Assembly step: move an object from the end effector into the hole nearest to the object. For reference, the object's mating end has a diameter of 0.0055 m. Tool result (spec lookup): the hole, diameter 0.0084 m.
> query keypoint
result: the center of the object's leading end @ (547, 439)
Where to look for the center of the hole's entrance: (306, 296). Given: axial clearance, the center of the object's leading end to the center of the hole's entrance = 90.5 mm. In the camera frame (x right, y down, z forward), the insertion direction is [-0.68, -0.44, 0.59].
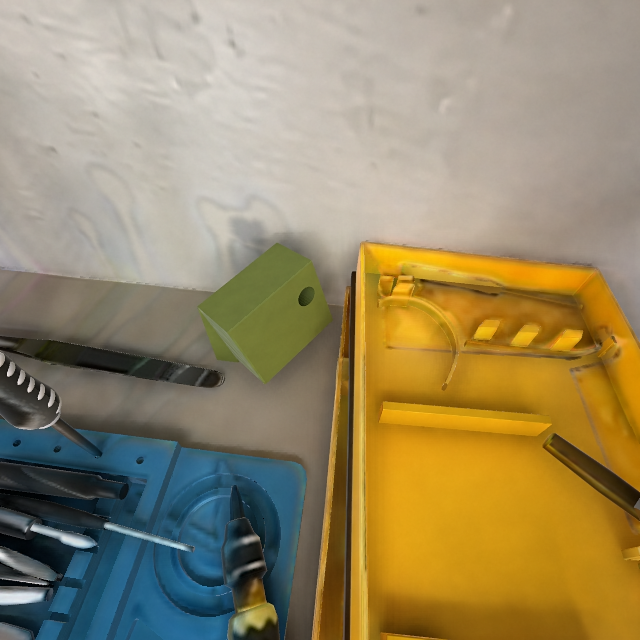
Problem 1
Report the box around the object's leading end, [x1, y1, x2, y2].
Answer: [540, 431, 553, 446]
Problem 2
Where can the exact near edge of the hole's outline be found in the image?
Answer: (300, 292)
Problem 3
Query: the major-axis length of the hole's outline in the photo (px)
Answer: 22
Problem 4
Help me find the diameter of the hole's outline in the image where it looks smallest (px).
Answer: 14
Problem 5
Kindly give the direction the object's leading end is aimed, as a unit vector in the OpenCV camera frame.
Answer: [-0.72, -0.57, 0.40]
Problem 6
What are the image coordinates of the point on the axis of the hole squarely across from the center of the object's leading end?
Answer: (545, 443)
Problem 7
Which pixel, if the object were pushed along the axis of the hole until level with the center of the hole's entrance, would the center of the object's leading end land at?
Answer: (299, 289)
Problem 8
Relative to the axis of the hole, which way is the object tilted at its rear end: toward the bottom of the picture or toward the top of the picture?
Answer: Down
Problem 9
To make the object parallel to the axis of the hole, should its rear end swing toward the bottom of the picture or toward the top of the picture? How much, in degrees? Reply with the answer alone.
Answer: 6° up
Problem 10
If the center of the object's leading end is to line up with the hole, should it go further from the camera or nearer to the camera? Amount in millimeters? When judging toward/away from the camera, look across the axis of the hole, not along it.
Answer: 6 mm further
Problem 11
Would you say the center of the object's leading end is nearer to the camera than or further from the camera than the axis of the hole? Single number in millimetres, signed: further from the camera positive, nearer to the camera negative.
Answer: -6
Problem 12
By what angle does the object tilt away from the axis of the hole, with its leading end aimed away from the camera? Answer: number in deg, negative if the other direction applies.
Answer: -13
